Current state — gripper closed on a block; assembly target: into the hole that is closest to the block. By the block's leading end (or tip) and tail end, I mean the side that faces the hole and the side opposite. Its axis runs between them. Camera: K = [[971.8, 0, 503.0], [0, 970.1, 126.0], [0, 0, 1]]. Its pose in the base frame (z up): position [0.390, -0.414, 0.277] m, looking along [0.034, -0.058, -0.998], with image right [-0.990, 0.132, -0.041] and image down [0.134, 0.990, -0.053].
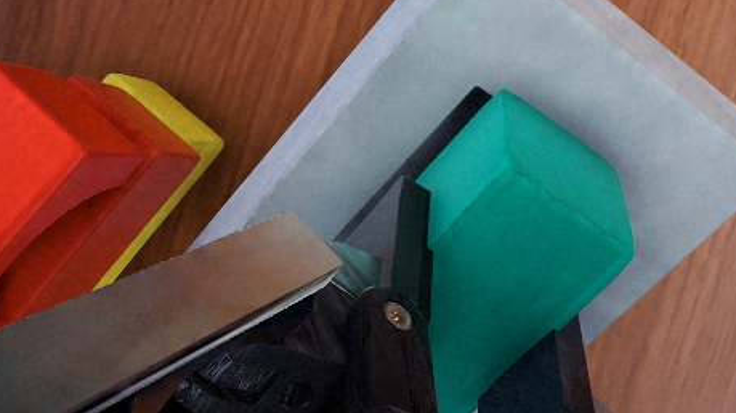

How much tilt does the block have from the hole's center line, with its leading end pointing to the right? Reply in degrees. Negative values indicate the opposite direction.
+1
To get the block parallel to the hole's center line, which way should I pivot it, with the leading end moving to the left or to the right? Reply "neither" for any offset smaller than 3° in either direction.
neither
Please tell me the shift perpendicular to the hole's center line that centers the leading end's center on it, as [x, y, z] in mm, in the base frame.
[5.4, 1.6, -1.0]
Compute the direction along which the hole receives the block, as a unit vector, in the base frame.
[0.00, -0.53, -0.85]
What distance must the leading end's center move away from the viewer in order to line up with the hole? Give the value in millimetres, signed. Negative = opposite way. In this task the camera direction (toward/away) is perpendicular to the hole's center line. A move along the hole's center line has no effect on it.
+2.9
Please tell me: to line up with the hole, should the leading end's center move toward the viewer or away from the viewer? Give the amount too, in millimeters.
2.9 mm away
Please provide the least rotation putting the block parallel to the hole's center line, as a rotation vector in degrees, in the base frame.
[-1, -1, 0]
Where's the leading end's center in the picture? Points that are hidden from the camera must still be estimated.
(462, 230)
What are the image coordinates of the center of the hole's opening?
(436, 238)
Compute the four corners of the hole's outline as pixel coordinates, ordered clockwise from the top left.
(474, 82), (604, 177), (405, 371), (279, 297)
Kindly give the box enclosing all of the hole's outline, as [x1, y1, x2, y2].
[279, 82, 604, 371]
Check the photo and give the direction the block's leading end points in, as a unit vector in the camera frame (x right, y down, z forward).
[-0.02, -0.47, 0.88]
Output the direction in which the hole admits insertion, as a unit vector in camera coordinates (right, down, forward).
[-0.03, -0.48, 0.88]
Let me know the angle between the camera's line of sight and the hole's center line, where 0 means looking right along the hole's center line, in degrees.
35
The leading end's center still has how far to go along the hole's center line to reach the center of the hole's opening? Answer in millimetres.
0.9 mm
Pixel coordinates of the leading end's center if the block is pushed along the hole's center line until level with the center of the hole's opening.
(462, 227)
